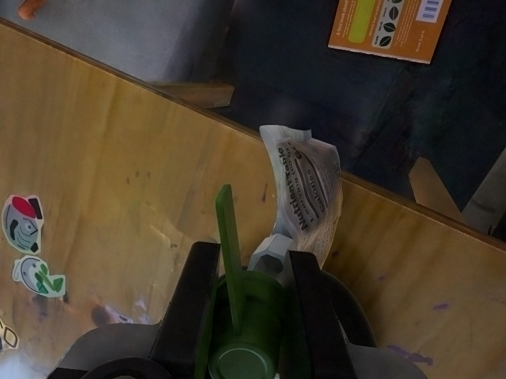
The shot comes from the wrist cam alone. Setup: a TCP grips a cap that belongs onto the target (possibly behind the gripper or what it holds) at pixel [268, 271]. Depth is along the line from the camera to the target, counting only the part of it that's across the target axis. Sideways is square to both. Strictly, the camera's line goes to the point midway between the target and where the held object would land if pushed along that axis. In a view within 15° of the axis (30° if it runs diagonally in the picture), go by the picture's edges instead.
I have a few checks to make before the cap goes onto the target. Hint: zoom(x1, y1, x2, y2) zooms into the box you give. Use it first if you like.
zoom(160, 200, 330, 370)
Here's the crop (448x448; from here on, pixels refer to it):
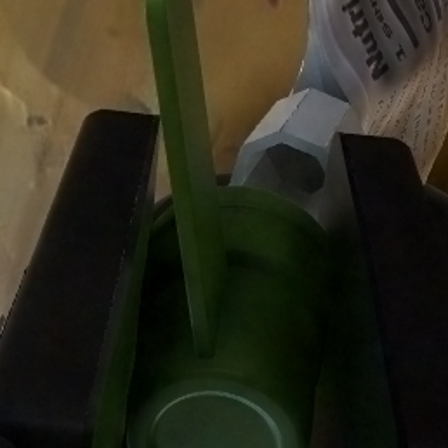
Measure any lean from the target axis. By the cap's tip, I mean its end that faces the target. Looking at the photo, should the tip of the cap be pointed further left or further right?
It should be pointed further right.
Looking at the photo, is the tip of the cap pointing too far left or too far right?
It's pointing too far left.
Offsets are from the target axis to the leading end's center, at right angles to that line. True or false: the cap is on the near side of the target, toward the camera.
False
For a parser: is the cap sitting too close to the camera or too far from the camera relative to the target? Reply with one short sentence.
It is too far from the camera.
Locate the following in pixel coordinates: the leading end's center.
[239, 270]
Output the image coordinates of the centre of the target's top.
[286, 187]
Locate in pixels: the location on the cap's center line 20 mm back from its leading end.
[211, 447]
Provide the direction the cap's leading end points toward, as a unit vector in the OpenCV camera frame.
[0.09, -0.29, 0.95]
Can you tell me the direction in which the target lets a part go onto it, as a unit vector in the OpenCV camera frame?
[0.32, -0.23, 0.92]
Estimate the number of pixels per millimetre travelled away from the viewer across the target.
8.4
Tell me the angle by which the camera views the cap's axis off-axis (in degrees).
36°
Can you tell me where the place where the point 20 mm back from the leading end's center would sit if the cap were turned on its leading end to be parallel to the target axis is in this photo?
[147, 426]
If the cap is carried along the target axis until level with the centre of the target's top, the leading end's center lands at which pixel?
[278, 204]
